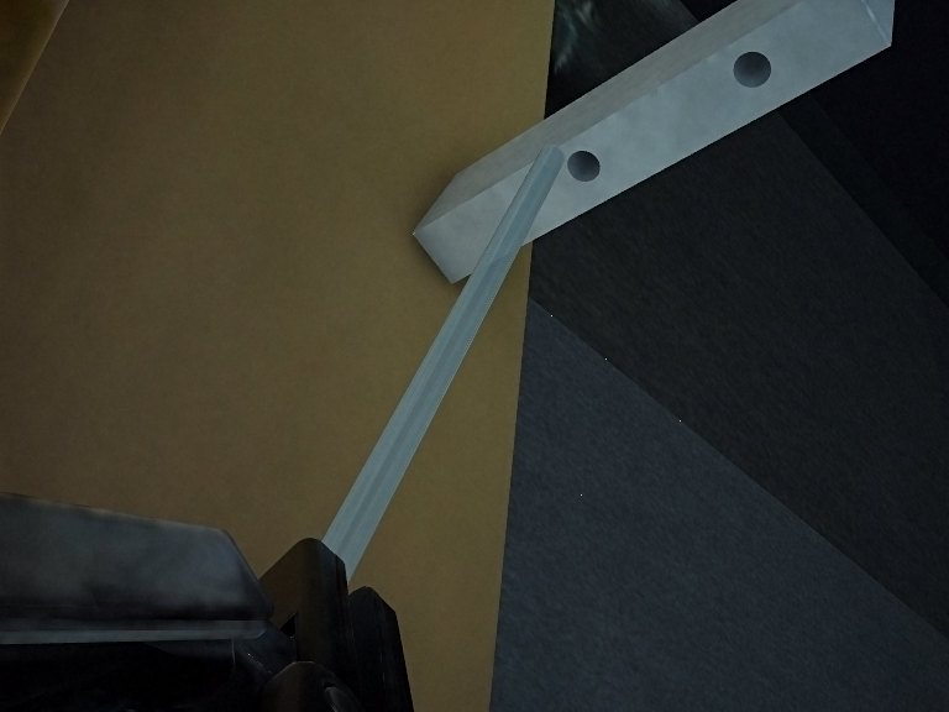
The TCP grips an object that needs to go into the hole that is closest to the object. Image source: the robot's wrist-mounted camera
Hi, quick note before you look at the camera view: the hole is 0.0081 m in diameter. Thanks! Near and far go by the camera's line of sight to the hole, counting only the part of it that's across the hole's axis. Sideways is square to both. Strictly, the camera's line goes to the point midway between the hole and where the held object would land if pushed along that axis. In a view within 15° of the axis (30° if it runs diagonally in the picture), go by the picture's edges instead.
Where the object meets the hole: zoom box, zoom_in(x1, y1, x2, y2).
zoom_in(430, 60, 600, 230)
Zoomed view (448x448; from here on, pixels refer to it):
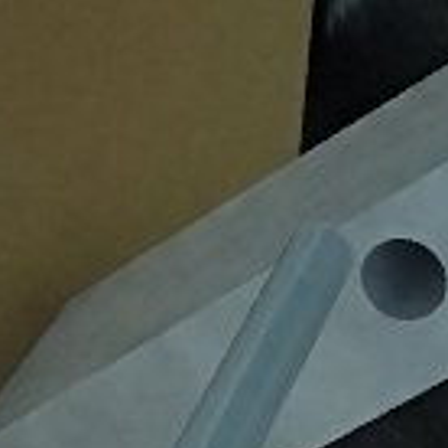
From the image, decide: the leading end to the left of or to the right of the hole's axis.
left
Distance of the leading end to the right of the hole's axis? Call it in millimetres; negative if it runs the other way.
-8
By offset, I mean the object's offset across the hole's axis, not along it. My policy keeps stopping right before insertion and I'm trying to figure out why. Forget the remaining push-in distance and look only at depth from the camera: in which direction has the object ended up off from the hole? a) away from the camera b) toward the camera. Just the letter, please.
b
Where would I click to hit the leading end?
(321, 254)
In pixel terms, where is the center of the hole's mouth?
(403, 279)
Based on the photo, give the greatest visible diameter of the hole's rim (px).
88
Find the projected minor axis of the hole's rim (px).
79
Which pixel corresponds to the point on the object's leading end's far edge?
(305, 281)
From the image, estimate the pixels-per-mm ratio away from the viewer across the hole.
9.8
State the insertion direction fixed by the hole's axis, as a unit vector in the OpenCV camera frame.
[0.32, -0.56, 0.77]
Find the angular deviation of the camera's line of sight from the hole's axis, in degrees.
29
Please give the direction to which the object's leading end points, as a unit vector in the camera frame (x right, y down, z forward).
[0.29, -0.57, 0.77]
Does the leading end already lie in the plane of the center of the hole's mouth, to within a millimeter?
no
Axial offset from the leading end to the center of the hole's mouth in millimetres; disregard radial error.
7 mm
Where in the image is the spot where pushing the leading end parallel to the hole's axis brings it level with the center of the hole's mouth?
(340, 223)
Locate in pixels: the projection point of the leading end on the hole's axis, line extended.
(385, 311)
